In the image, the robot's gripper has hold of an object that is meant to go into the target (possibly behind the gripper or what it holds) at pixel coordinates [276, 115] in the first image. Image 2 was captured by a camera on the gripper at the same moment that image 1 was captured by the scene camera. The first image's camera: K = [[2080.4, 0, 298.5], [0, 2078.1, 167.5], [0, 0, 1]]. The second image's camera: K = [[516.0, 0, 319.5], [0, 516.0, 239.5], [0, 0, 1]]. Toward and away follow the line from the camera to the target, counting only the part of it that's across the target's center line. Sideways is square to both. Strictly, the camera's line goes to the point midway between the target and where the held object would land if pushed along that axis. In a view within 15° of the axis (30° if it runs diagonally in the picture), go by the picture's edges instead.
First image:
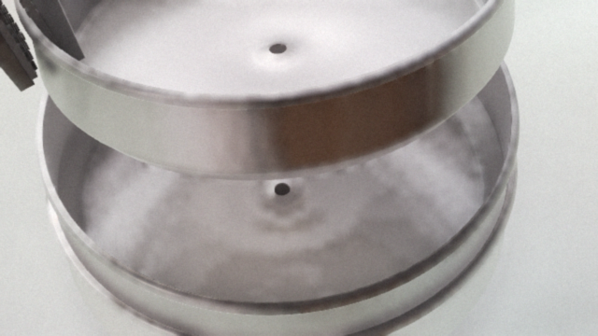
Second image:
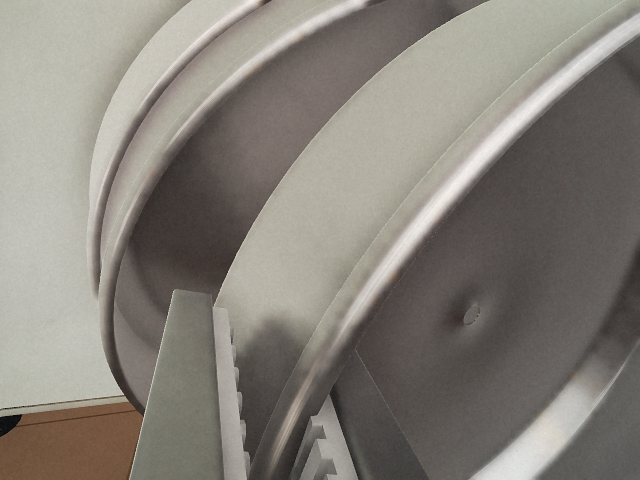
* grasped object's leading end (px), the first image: (278, 53)
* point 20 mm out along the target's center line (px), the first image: (273, 73)
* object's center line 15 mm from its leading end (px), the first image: (273, 14)
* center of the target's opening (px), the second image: (398, 276)
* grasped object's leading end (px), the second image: (466, 311)
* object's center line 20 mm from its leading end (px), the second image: (531, 358)
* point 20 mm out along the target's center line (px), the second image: (440, 325)
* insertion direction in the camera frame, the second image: [-0.43, -0.57, 0.70]
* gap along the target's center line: 21.8 mm
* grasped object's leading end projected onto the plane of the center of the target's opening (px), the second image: (418, 259)
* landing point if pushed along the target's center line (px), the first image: (281, 100)

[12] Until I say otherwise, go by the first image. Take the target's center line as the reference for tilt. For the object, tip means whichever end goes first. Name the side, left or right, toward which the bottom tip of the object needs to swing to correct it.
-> left

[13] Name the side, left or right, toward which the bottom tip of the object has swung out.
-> right

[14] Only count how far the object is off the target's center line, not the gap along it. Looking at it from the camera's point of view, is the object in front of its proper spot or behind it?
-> behind

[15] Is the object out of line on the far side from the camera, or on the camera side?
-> On the far side from the camera, 6.8 mm.

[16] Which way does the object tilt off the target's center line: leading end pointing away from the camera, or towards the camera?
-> towards

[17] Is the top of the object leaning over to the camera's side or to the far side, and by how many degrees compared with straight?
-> To the far side, 11 degrees.

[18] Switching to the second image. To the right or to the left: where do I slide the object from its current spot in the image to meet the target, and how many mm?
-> To the left, 7.1 mm
